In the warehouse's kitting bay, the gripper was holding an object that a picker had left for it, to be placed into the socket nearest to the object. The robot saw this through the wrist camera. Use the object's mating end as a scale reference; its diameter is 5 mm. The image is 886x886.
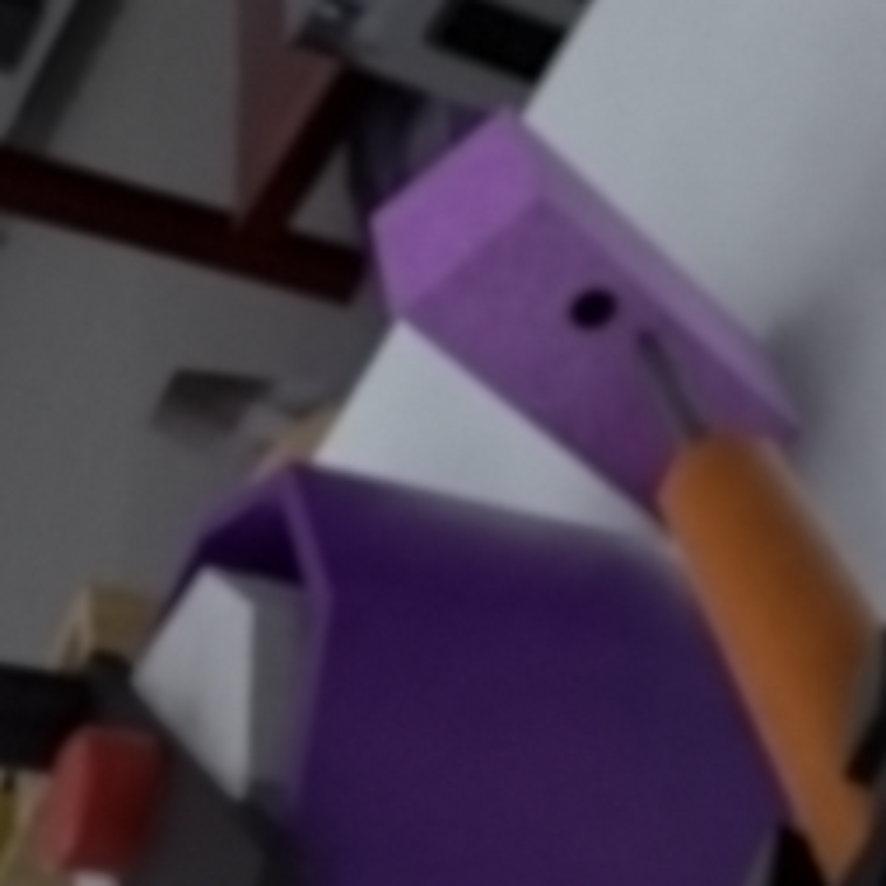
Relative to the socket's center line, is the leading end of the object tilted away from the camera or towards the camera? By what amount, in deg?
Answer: away, 11°
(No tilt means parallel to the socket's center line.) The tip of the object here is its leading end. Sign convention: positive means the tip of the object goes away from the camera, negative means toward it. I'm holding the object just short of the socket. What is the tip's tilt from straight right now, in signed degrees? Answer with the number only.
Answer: 11
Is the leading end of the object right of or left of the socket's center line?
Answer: right
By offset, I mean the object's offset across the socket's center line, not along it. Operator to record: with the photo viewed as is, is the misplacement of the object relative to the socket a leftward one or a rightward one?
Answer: Rightward
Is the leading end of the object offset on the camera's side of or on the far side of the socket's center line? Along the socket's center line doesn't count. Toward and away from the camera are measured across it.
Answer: far side
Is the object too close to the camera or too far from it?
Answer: Too far
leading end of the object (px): [640, 333]
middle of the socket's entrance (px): [593, 309]
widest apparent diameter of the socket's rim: 50 px
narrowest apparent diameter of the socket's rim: 39 px
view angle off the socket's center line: 39°
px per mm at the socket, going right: 6.8
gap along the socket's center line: 1.6 mm
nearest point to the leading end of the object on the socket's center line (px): [595, 315]
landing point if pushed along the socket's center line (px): [638, 326]
